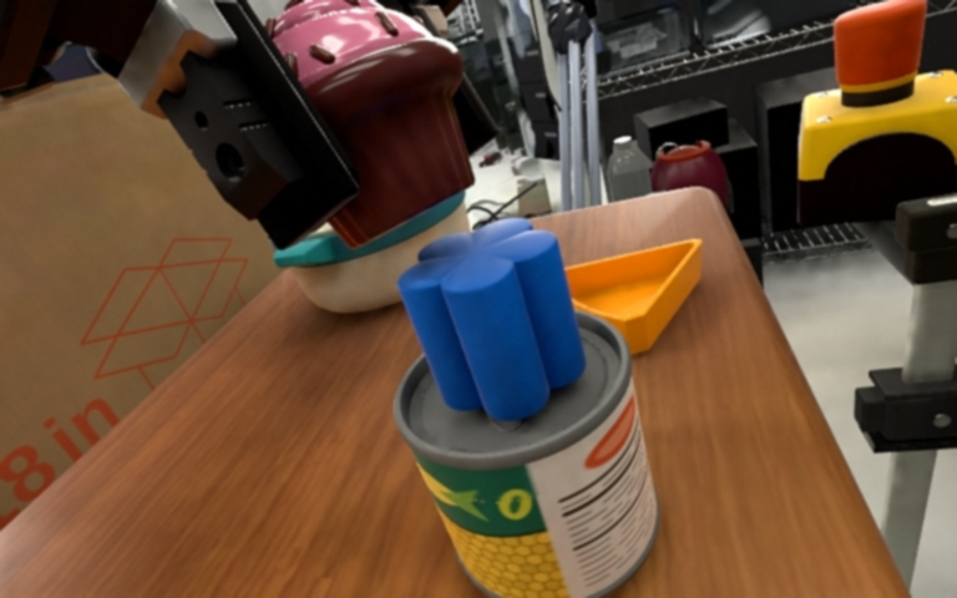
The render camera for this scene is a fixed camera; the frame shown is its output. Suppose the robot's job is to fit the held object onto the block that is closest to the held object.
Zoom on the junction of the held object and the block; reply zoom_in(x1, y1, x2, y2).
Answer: zoom_in(140, 0, 660, 520)
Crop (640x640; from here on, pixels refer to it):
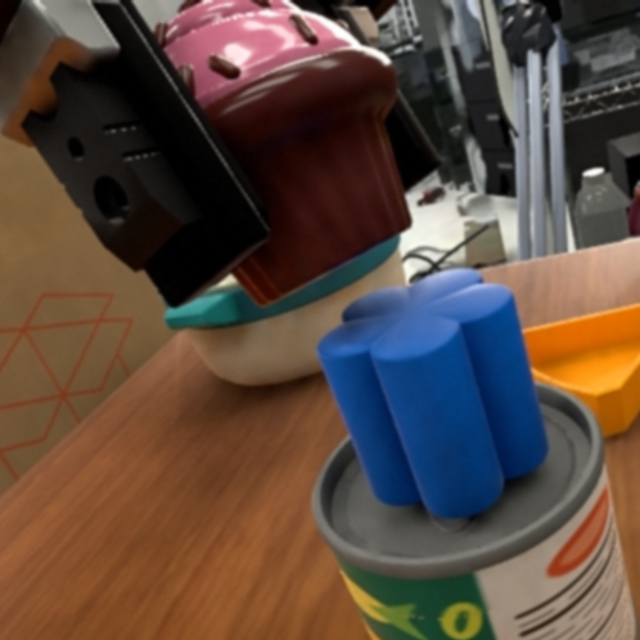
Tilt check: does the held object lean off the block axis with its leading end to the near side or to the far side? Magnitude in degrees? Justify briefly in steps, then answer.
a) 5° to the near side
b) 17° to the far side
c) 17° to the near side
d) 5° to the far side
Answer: If it were straight, the held object would be seen about 74° from end-on
It's seen about 91° from end-on
Its top leans 91 - 74 = 17° to the far side, so its leading end points to the near side
=> c
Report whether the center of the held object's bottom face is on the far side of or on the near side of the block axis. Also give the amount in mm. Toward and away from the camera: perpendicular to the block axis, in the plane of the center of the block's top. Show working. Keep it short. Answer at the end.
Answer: Leading end at [338, 267], block at [412, 310]
Gap along the axis ≈ 11.0 mm
Pushed straight on, it lands at [356, 318]
Its miss has a component of 9.6 px to the far side
Scale that way ≈ 1.88 px/mm
Offset = 9.6 / 1.88 = 5.1 mm
=> 5.1 mm to the far side
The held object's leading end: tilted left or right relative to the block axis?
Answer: right
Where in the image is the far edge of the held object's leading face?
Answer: [344, 264]
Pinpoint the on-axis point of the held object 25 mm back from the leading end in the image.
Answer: [271, 144]
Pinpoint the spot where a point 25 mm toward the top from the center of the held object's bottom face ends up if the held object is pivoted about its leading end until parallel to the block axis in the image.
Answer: [289, 133]
